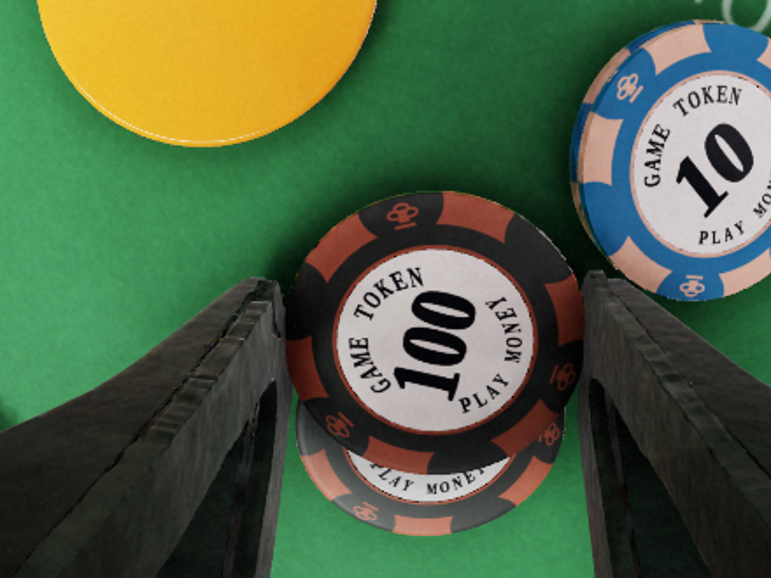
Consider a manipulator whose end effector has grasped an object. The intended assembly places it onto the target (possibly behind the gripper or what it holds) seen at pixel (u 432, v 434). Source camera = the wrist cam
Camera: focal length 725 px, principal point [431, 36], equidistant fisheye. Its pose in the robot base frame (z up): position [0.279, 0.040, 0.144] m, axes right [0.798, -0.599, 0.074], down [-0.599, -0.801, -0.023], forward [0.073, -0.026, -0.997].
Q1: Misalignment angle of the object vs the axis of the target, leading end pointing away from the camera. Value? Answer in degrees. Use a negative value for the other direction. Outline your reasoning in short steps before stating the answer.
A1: If it were straight, the object would be seen about 23° from end-on
It's seen about 17° from end-on
Its tail end leans 23 - 17 = 6° toward the camera, so its leading end points away from the camera
So: +6
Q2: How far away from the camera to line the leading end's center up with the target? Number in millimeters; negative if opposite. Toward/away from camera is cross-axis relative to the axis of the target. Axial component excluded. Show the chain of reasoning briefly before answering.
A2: Leading end at [435, 336], target at [432, 434]
Gap along the axis ≈ 3.8 mm
Pushed straight on, it lands at [432, 326]
Its miss has a component of 106.6 px toward the camera
Scale that way ≈ 6.16 px/mm
Offset = 106.6 / 6.16 = 17.3 mm
So: +17.3
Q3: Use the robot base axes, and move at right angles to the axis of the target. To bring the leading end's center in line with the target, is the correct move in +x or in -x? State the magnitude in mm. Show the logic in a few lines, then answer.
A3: Move right ≈ -2.8 mm, along [0.88, -0.47, 0.00]
Move away from the camera ≈ 17.3 mm, along [-0.47, -0.88, 0.00]
x: -2.8 × 0.88 + 17.3 × -0.47 = -10.6 mm
So: -x, 10.6 mm
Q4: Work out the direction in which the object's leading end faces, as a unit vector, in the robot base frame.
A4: [0.01, -0.11, -0.99]
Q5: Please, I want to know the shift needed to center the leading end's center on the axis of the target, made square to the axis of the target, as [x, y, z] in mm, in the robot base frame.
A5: [-10.6, -14.0, 0.0]
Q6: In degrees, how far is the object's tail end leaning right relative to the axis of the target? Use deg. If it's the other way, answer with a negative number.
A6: -4
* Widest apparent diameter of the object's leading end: 297 px
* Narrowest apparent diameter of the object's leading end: 275 px
